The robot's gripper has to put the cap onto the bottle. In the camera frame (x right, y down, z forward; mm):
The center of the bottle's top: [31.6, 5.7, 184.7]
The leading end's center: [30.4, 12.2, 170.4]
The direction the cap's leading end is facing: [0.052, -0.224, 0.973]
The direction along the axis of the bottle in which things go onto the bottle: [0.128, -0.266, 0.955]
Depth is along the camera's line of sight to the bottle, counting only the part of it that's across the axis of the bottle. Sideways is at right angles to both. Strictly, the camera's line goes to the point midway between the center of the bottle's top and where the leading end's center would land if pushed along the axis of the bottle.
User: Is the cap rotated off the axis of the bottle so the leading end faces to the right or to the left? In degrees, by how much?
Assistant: 4.7° left
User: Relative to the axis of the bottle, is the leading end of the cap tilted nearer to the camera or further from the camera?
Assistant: further
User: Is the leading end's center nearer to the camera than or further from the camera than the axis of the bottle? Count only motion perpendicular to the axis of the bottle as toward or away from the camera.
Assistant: further
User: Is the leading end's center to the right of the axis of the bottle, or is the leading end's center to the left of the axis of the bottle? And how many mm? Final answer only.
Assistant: 0 mm
